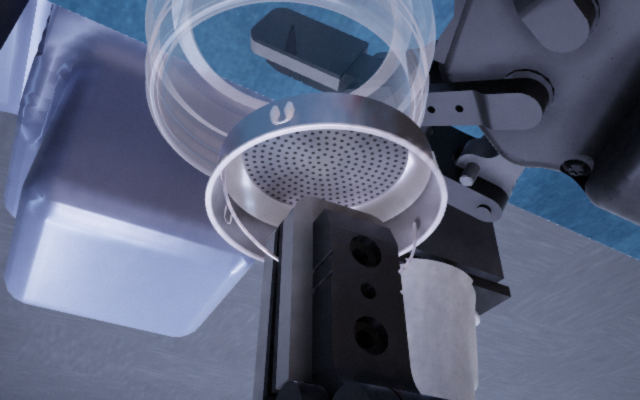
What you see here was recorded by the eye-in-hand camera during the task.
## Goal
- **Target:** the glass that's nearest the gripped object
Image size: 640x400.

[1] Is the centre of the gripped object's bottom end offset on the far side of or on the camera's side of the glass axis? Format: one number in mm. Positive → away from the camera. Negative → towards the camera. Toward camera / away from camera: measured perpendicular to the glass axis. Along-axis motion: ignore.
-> 8.3
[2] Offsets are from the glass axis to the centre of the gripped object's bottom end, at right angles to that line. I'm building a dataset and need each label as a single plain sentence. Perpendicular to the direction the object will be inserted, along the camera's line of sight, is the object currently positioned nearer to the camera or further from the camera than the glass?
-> It is positioned further from the camera.
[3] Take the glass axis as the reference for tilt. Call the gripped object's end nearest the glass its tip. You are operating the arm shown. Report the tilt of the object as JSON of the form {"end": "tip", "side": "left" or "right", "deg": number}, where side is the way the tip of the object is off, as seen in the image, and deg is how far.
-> {"end": "tip", "side": "left", "deg": 1.6}
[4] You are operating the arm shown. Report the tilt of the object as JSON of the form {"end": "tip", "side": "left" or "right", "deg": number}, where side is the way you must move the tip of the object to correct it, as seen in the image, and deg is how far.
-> {"end": "tip", "side": "right", "deg": 1.6}
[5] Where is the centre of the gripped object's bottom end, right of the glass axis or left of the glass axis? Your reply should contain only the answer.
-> Right
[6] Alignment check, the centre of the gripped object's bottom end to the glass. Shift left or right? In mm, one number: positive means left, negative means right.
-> 9.1
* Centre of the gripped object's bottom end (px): (325, 159)
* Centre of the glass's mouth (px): (286, 113)
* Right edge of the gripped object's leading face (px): (416, 162)
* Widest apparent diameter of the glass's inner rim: 253 px
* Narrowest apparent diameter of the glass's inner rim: 185 px
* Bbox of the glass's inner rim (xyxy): [159, 4, 412, 191]
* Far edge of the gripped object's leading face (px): (320, 214)
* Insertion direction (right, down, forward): [0.02, -0.79, 0.62]
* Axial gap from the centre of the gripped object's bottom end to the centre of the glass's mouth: 5.6 mm
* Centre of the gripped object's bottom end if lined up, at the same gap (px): (285, 131)
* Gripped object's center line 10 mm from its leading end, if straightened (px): (324, 193)
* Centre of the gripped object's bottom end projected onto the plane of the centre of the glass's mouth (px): (325, 141)
